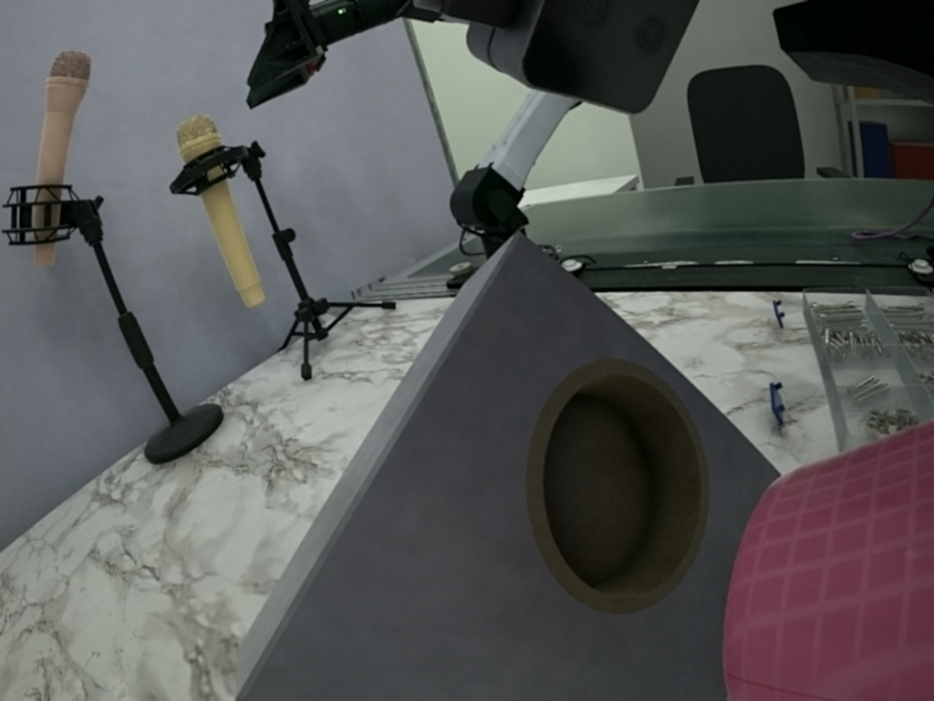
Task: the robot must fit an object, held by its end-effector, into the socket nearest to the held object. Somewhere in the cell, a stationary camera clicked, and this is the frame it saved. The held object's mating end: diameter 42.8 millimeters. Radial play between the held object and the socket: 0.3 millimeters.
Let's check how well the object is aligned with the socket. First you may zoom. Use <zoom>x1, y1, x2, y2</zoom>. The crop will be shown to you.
<zoom>394, 161, 934, 701</zoom>
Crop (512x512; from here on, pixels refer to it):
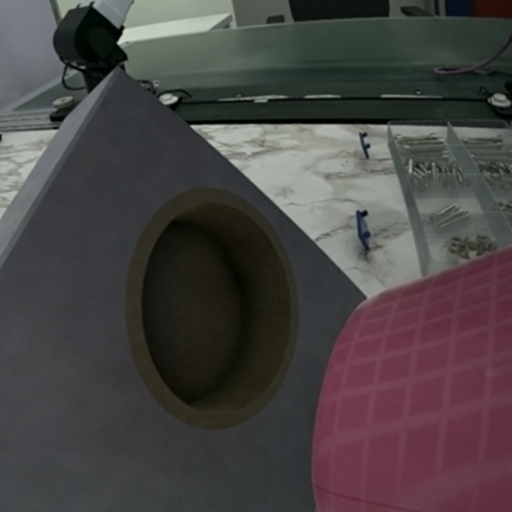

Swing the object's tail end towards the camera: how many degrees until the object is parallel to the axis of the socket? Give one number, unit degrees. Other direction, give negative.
+1
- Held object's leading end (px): (366, 416)
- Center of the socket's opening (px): (228, 306)

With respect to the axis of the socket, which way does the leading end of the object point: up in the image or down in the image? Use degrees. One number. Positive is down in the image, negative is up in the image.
-1

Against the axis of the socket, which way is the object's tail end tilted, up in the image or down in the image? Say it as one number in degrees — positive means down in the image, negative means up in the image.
+1
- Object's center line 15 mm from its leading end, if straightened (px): (452, 413)
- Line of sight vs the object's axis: 66°
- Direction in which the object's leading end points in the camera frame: [-0.45, 0.29, 0.85]
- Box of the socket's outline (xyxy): [141, 203, 290, 413]
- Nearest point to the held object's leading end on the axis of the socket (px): (353, 285)
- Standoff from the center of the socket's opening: 29 mm
